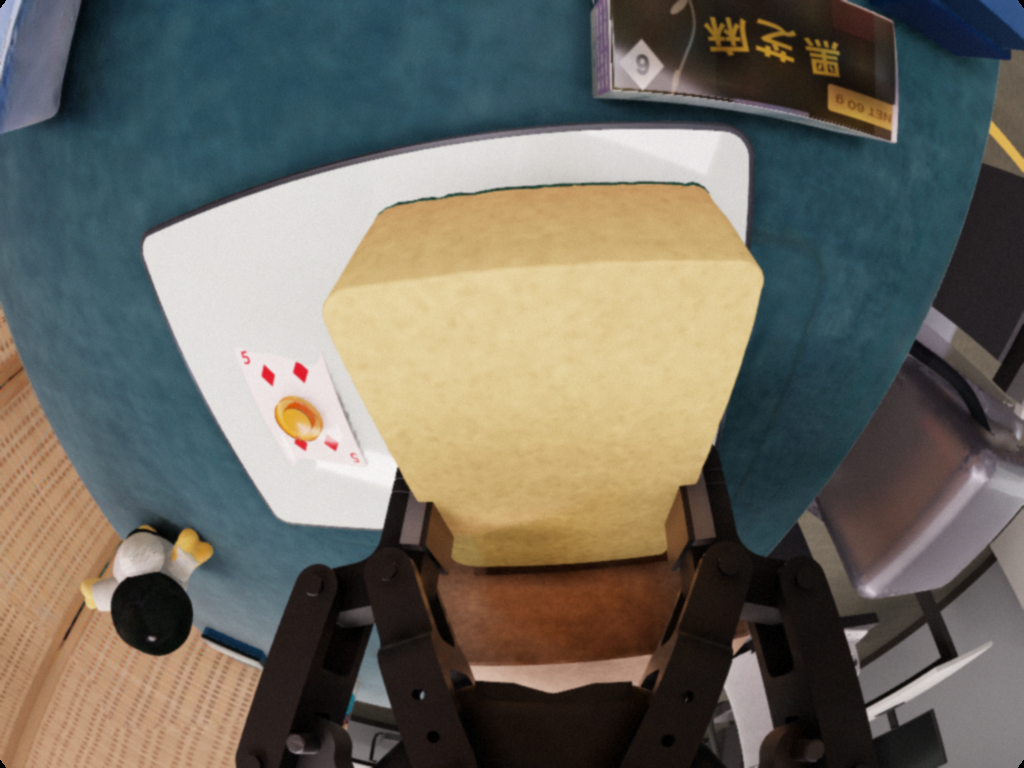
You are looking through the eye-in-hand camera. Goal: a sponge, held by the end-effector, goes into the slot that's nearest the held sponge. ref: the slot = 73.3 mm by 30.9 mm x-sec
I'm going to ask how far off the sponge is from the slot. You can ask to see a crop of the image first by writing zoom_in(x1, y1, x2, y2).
zoom_in(200, 60, 780, 640)
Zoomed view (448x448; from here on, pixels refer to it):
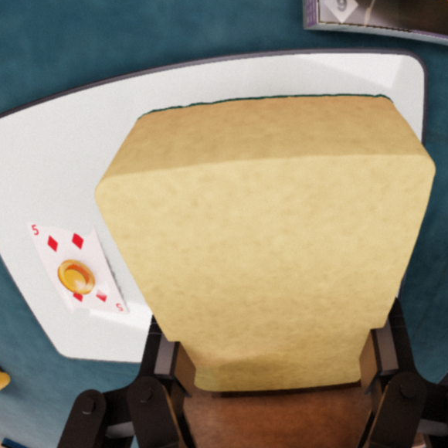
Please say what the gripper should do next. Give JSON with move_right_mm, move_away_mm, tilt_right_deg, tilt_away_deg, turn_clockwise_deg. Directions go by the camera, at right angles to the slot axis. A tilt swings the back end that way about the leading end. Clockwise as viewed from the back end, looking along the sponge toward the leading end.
{"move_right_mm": 5.8, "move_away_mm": 0.0, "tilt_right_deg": 0, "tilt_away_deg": 13, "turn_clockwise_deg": -1}
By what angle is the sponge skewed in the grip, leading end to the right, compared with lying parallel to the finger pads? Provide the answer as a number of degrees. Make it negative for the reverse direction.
0
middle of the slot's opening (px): (292, 365)
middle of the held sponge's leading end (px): (279, 359)
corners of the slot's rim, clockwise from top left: (215, 345), (361, 333), (377, 384), (211, 398)
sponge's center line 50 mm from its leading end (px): (276, 296)
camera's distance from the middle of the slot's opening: 15.9 cm
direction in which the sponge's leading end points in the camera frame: [0.12, 0.68, 0.73]
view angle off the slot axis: 36°
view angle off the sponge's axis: 24°
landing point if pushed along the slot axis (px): (279, 366)
